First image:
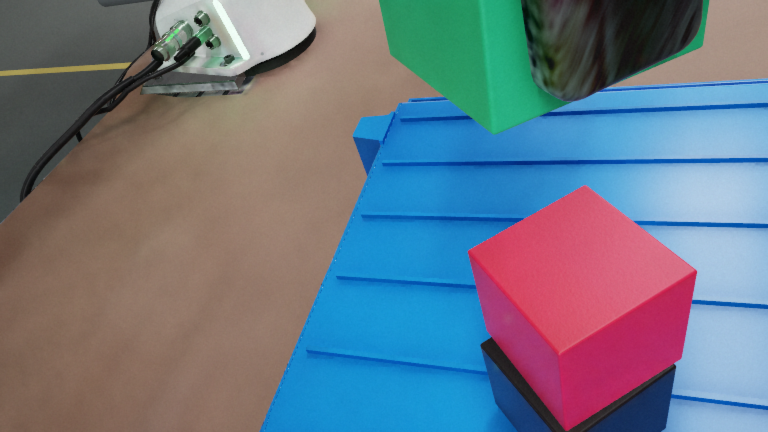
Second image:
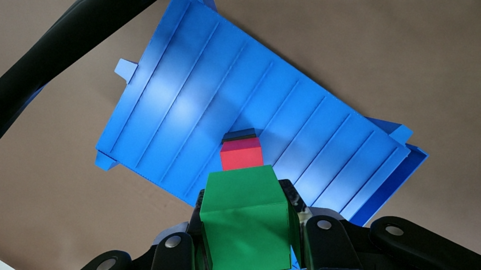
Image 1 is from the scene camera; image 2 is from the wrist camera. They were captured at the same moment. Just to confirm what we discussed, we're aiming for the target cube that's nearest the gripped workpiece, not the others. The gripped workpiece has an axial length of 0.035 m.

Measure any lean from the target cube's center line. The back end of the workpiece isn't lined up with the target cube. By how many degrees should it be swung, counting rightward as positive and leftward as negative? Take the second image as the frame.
-4.3°
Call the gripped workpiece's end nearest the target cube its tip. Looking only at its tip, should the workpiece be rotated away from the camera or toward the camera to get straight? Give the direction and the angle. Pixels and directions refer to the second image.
Away from the camera, 4.2°
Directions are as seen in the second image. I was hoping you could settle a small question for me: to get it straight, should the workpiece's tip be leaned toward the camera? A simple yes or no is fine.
No
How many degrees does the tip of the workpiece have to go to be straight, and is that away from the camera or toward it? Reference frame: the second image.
4.2°, away from the camera
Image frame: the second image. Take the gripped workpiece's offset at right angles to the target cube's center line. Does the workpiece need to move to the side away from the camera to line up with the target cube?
Yes
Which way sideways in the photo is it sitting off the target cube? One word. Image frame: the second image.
right
